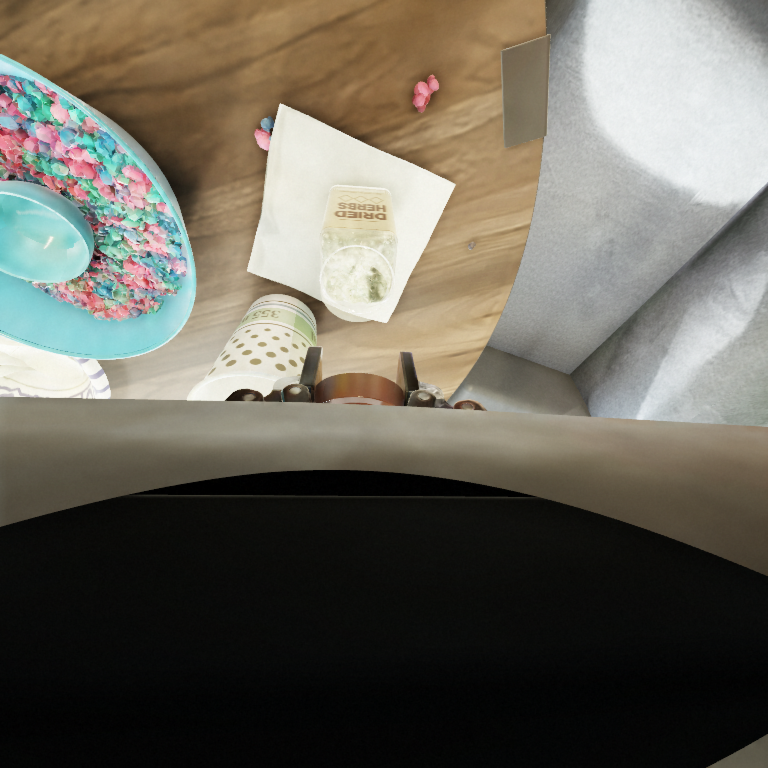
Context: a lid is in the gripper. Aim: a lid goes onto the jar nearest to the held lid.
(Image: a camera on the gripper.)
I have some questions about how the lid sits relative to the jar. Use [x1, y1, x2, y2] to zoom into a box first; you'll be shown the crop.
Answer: [230, 210, 490, 470]
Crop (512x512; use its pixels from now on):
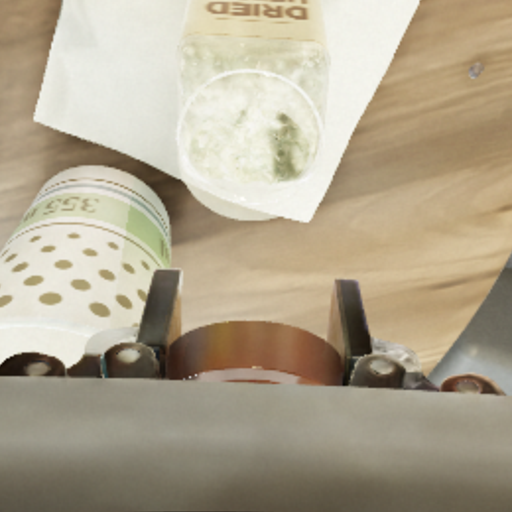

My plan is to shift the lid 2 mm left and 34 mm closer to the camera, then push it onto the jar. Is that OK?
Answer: Not yet. Tilt the lid's tail end 15.4 degrees closer to the camera, pivoting on its leading end. Then make that move, and guide it straight on.

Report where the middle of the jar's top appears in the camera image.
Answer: [250, 160]

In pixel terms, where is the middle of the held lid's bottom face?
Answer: [254, 367]

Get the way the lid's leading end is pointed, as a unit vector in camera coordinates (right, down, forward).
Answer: [0.01, -0.86, 0.51]

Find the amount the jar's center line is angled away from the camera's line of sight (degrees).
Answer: 30.2 degrees

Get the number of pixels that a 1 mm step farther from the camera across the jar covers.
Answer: 3.4

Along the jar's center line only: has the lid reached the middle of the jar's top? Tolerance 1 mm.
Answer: no

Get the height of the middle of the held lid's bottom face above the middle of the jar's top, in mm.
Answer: 42 mm

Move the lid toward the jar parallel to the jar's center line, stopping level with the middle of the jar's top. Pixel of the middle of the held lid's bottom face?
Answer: [256, 264]
